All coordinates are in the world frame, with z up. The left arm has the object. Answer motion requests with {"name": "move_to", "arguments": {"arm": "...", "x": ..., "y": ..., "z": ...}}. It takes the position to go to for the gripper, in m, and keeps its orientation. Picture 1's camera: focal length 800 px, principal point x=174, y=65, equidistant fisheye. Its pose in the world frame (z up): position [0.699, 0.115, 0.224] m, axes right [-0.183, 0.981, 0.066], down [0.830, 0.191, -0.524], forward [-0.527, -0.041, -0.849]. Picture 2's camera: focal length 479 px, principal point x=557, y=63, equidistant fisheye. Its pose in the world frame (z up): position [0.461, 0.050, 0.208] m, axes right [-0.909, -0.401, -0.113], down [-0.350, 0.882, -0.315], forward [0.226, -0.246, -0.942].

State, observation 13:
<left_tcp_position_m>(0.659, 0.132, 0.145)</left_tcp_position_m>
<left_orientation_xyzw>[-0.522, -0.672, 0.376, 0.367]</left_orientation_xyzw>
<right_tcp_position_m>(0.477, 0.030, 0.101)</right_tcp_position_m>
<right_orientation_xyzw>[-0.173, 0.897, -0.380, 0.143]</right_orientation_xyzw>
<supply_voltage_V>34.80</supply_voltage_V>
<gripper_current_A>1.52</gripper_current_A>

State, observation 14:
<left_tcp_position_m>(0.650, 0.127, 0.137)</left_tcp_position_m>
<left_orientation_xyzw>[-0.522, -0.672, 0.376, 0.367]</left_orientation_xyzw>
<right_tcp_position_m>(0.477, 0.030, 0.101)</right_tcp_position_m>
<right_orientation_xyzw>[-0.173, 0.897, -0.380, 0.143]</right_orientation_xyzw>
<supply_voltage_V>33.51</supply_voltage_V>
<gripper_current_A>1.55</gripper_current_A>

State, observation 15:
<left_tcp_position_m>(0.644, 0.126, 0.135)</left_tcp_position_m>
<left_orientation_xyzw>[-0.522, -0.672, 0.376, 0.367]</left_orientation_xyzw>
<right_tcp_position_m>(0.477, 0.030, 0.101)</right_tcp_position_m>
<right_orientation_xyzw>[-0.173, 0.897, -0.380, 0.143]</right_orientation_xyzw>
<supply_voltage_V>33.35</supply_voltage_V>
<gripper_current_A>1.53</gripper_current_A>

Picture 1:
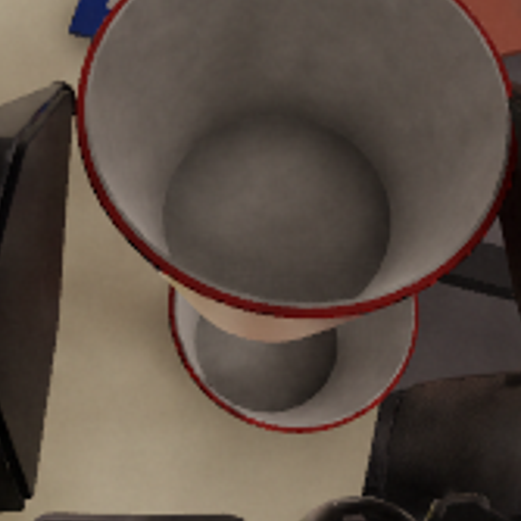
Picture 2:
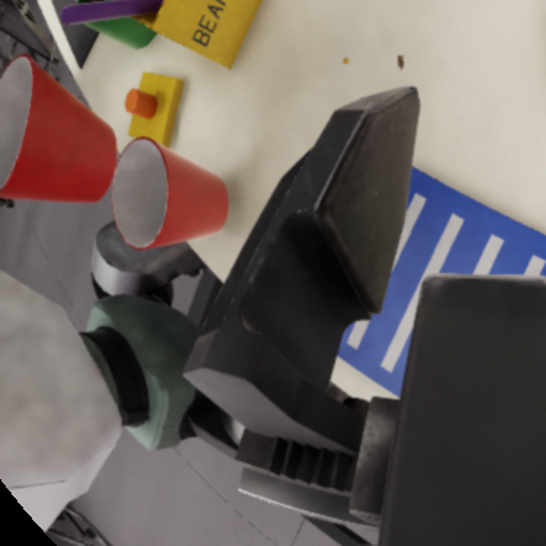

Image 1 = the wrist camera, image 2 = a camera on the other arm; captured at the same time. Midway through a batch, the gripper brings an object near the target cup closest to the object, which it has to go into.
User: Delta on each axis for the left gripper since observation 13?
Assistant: (-0.015, -0.006, -0.010)
